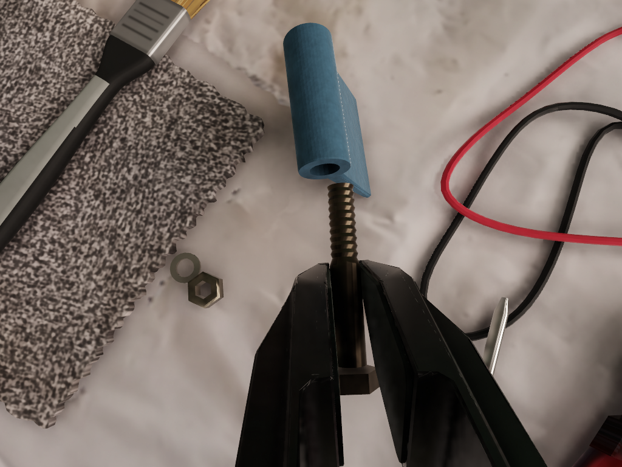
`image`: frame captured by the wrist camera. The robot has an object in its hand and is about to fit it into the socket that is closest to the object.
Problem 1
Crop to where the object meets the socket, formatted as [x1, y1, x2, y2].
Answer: [240, 120, 430, 310]
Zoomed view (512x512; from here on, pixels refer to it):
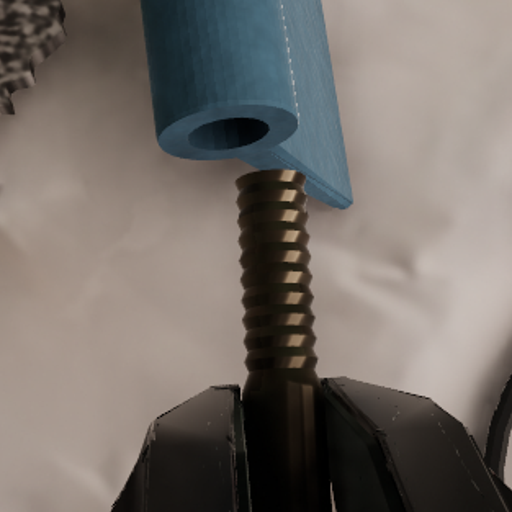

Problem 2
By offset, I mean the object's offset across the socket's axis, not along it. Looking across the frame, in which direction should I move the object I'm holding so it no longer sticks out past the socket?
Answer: To the left.

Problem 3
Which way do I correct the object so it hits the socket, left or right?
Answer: left

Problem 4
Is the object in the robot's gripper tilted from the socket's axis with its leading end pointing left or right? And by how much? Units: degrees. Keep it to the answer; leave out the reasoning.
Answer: 4° right

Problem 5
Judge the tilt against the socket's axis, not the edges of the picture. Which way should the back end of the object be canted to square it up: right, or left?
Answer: It should be canted right.

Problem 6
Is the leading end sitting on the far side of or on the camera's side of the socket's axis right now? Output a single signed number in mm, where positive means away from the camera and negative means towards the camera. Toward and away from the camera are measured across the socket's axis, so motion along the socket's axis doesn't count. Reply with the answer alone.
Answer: -2.5

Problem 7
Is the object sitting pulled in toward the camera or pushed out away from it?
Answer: Pulled in toward the camera, 2.5 mm.

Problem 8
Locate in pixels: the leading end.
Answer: (270, 181)

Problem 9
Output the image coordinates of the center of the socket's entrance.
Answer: (228, 134)

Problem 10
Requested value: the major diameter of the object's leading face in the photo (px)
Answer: 72

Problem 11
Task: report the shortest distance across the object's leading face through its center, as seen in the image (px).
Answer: 22

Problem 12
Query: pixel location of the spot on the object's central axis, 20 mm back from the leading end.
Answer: (280, 351)

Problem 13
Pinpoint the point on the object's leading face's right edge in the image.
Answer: (306, 178)

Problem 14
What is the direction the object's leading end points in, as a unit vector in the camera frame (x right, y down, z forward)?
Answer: [-0.04, -0.98, 0.18]

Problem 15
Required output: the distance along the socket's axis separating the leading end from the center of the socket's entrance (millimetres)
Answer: 7.4

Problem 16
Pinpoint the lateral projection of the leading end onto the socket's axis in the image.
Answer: (236, 192)

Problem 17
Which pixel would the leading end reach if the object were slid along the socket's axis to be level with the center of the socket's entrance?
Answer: (261, 121)
